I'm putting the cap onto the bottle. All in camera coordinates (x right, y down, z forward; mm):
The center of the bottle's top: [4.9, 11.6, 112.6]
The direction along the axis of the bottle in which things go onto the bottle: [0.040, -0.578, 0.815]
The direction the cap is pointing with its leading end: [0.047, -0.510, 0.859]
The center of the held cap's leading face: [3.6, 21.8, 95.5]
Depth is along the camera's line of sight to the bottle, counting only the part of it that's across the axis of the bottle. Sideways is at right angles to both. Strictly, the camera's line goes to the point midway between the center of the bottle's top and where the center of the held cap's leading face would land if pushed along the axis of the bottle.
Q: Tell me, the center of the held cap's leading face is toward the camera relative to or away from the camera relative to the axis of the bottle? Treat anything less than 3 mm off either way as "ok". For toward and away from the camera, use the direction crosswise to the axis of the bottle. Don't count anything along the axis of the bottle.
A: ok

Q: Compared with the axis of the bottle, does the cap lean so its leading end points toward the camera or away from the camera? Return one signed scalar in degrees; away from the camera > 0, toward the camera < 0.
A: 5

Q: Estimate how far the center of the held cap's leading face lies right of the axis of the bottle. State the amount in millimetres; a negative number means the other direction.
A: -0.5

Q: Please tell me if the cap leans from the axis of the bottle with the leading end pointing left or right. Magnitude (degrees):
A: 0°
